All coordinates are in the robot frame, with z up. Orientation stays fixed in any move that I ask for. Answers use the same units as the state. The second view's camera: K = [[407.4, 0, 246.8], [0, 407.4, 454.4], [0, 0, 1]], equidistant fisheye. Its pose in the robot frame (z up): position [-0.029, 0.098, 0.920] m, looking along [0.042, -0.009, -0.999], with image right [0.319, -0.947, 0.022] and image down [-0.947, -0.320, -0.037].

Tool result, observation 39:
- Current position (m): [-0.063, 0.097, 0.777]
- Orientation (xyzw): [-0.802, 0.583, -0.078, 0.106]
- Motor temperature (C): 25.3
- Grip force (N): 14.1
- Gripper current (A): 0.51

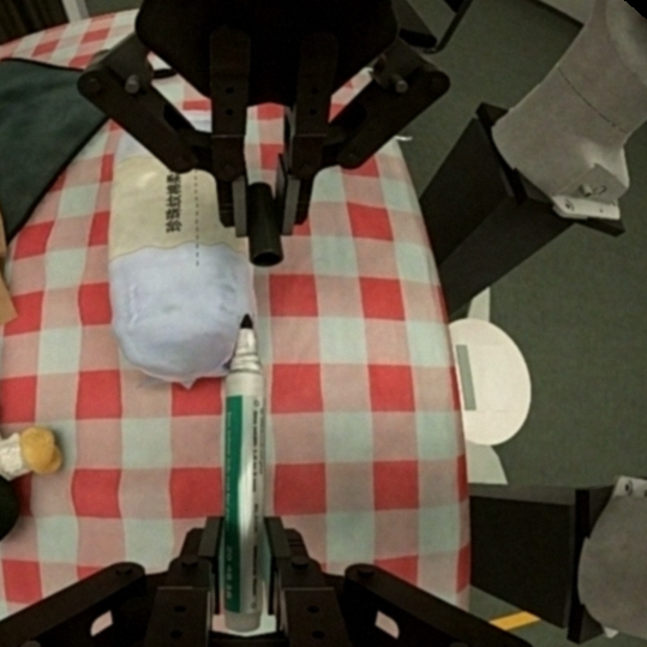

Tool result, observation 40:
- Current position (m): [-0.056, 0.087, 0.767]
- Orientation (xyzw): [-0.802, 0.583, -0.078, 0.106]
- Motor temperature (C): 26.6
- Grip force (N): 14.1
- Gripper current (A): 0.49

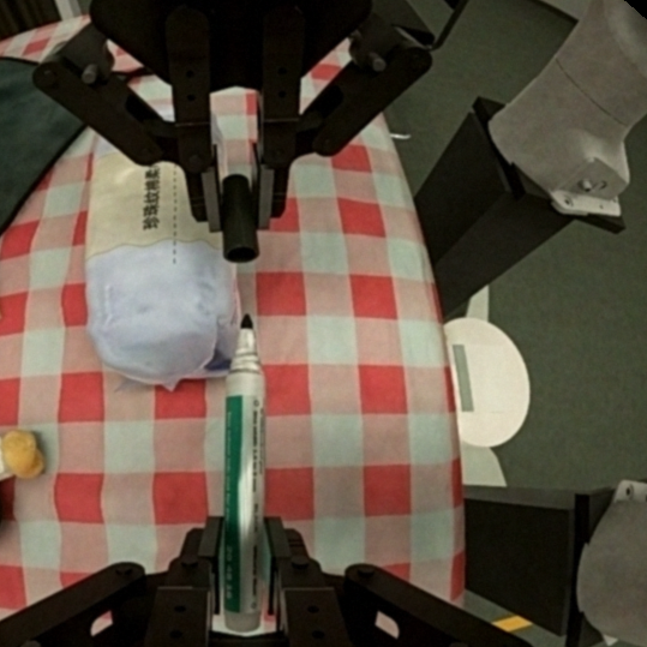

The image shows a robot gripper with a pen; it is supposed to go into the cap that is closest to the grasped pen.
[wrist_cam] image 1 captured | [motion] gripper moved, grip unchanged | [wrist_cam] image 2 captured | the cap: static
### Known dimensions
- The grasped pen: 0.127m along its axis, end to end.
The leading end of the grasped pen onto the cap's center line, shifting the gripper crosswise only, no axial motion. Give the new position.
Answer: [-0.056, 0.087, 0.764]
